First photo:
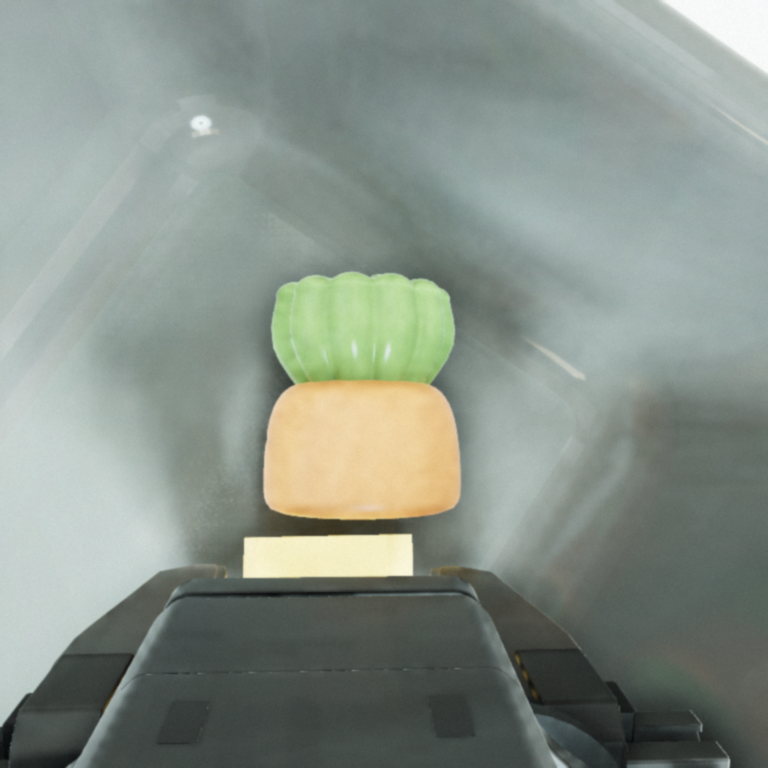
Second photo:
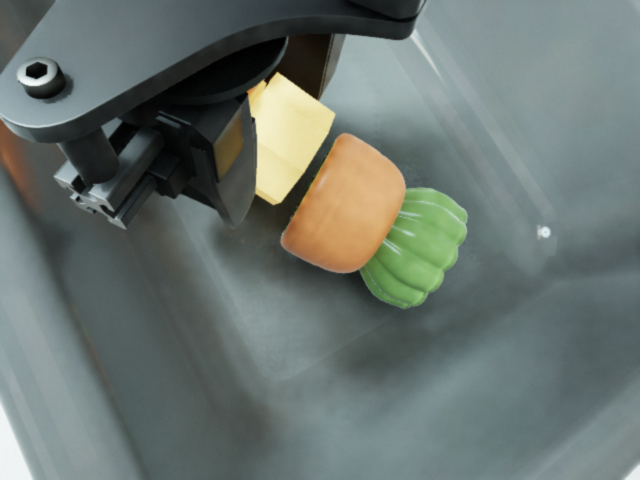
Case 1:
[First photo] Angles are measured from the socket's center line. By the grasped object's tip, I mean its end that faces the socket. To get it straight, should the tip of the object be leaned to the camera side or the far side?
Lean it 8.4° to the camera side.

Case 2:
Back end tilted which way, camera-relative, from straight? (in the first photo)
Toward the camera.

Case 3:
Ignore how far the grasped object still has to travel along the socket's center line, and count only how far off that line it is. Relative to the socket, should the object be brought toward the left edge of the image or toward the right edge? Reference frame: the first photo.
It should be brought toward the right edge.

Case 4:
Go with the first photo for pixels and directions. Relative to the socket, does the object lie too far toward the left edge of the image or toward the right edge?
It lies too far toward the left edge.

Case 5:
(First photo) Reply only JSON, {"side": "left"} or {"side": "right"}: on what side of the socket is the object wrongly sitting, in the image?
{"side": "left"}
